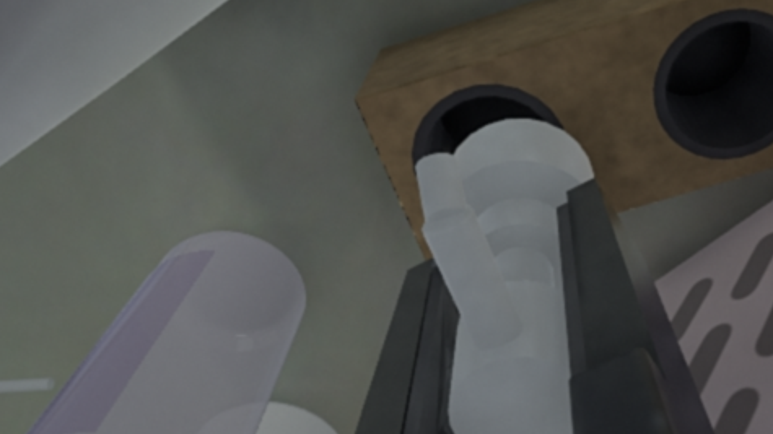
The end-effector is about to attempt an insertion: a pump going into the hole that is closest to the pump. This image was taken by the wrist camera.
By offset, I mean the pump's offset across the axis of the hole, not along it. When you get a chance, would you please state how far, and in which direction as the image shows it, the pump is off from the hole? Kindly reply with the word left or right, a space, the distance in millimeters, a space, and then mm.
right 5 mm
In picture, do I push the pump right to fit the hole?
No
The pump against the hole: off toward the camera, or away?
toward the camera
